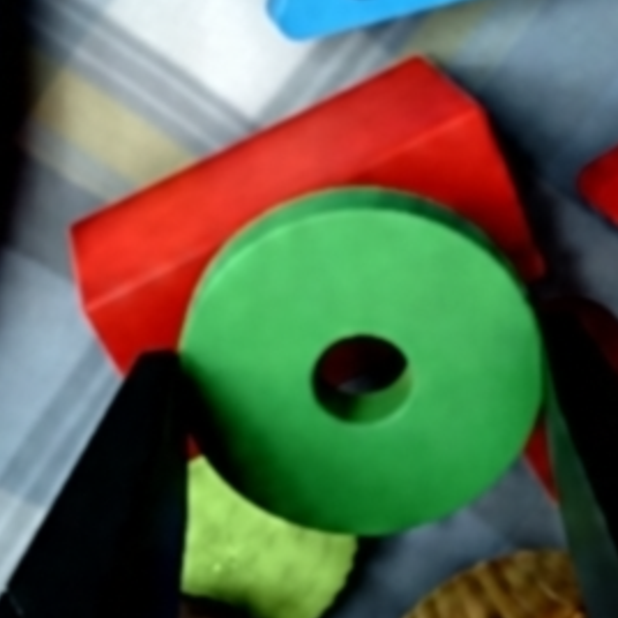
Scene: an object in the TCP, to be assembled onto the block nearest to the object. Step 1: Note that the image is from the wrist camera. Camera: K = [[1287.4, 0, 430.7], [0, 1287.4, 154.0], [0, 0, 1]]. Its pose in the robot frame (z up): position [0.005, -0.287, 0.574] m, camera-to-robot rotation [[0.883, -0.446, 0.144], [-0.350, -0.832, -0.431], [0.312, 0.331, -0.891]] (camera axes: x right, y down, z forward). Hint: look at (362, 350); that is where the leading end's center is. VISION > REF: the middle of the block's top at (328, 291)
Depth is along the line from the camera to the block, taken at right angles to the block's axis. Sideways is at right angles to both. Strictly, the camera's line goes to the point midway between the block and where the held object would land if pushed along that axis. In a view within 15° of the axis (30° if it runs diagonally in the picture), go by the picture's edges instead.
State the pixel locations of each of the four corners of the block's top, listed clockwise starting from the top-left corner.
(76, 307), (483, 103), (551, 277), (177, 475)
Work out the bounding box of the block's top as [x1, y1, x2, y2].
[76, 103, 551, 475]
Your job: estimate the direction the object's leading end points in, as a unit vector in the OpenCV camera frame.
[-0.05, -0.32, 0.95]
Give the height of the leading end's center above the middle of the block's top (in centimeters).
1.67 cm
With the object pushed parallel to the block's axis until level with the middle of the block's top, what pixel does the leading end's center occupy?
(329, 293)
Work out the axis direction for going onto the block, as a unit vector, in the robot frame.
[0.00, 0.00, -1.00]
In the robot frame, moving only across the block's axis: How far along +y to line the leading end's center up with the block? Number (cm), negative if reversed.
0.04
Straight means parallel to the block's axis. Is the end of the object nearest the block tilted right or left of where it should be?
right
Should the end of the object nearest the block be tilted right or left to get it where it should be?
left
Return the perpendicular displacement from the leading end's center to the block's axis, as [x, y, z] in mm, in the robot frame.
[0.0, 0.4, 0.0]
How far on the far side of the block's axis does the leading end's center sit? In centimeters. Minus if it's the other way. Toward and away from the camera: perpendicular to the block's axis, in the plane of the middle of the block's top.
0.04
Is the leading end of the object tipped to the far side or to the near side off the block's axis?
far side
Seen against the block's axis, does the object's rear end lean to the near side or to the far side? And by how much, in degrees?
near side, 8°
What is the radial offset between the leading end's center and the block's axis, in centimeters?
0.04 cm
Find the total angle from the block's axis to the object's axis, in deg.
15°
